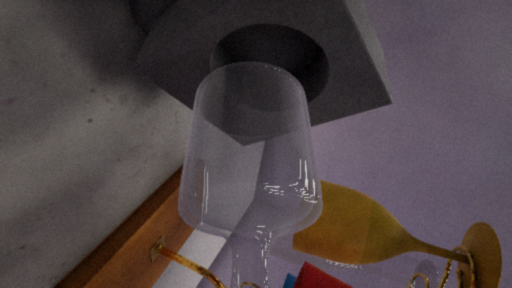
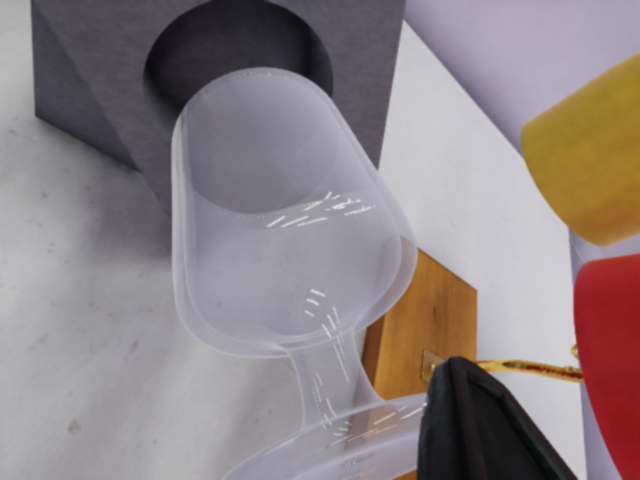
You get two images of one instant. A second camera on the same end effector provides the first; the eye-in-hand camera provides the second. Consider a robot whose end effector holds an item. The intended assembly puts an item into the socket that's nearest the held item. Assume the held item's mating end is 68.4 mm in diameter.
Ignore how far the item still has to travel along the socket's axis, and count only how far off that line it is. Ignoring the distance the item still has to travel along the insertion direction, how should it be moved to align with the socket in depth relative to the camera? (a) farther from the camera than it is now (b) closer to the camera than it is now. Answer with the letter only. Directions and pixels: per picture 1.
b

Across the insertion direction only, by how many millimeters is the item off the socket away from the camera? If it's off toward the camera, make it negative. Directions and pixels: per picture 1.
+9.7 mm

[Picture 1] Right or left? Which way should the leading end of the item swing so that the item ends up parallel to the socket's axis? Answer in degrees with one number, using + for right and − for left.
6

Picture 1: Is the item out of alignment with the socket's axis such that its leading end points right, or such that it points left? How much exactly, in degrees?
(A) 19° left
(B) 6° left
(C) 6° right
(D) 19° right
B

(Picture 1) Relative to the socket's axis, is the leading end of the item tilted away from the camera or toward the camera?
away

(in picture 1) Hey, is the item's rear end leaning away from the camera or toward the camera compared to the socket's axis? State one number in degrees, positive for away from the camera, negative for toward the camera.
-6
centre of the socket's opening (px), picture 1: [268, 75]
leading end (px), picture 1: [250, 106]
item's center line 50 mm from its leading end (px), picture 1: [250, 177]
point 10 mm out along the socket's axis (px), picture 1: [267, 88]
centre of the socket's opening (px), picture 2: [245, 100]
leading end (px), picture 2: [263, 154]
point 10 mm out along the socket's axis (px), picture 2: [249, 116]
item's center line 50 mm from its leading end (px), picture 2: [290, 242]
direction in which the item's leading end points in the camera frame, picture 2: [-0.27, -0.71, 0.65]
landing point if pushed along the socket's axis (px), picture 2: [254, 126]
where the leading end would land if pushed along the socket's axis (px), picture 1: [253, 84]

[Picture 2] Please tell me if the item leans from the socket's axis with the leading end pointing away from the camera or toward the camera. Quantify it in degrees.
away, 9°

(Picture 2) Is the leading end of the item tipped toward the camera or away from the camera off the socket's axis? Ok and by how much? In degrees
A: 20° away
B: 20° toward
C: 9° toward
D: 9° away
D
